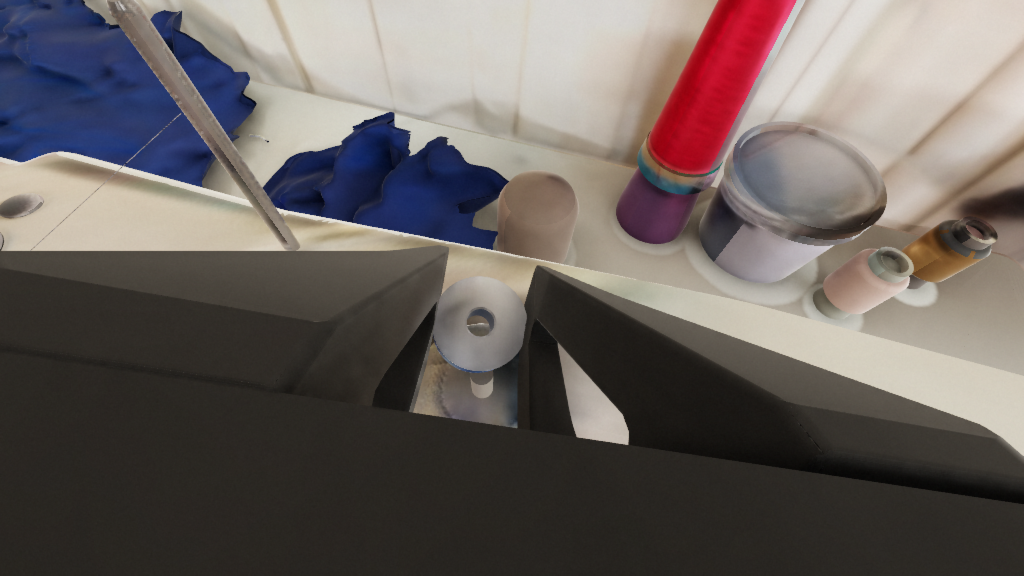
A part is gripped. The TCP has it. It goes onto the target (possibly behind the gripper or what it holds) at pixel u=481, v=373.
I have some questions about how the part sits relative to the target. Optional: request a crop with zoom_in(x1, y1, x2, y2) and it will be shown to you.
zoom_in(400, 250, 540, 390)
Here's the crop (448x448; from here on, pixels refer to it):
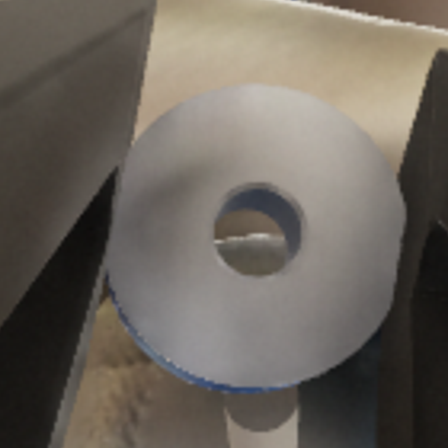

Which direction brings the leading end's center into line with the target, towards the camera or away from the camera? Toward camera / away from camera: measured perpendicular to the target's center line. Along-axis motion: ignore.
Towards

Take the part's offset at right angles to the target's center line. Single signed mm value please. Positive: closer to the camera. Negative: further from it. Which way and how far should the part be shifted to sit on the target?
9

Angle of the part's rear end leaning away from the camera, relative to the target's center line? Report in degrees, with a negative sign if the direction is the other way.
-16

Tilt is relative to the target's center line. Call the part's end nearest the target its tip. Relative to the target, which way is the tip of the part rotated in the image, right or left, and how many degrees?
Left, 6 degrees

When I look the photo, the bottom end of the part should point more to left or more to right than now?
right

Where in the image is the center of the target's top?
(260, 395)

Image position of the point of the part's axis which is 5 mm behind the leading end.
(252, 240)

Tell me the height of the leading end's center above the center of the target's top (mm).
6 mm

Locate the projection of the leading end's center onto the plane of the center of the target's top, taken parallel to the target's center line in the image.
(248, 279)
